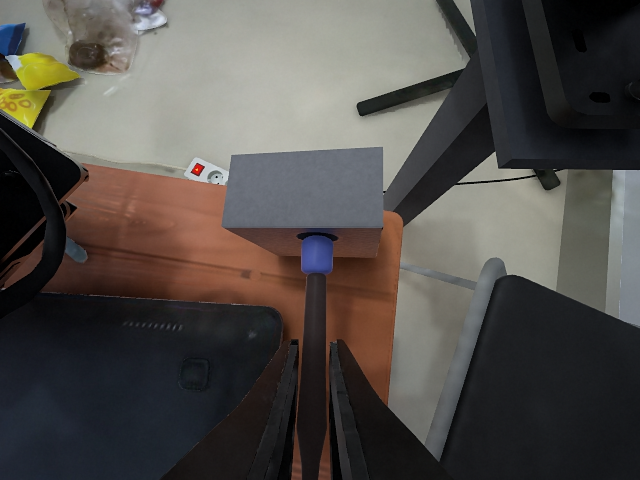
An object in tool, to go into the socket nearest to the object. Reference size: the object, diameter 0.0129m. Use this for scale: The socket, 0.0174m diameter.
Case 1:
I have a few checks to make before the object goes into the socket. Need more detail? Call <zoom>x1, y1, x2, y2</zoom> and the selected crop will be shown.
<zoom>240, 200, 380, 340</zoom>
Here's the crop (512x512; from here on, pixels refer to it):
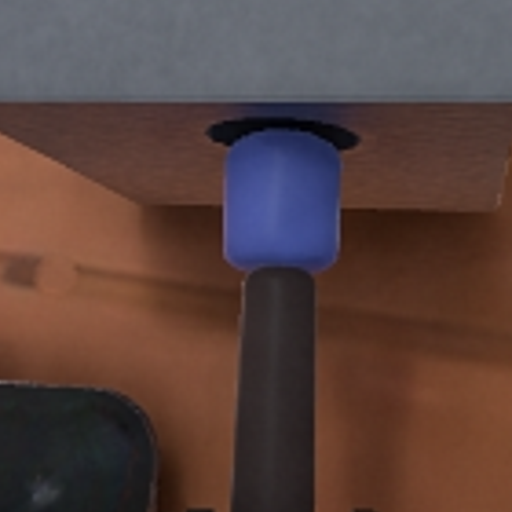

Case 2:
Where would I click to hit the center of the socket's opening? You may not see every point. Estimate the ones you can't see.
(283, 137)

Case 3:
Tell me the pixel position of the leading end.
(284, 141)

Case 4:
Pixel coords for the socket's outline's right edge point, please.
(361, 141)

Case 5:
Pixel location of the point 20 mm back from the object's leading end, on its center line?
(278, 319)

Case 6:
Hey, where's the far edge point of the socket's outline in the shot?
(282, 154)

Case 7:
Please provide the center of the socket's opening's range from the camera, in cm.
10.5 cm

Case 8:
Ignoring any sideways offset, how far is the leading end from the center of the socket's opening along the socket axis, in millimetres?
0 mm

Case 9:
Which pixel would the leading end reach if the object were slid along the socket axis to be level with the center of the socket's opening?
(284, 138)

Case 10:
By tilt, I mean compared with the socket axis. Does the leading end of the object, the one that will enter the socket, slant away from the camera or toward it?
away
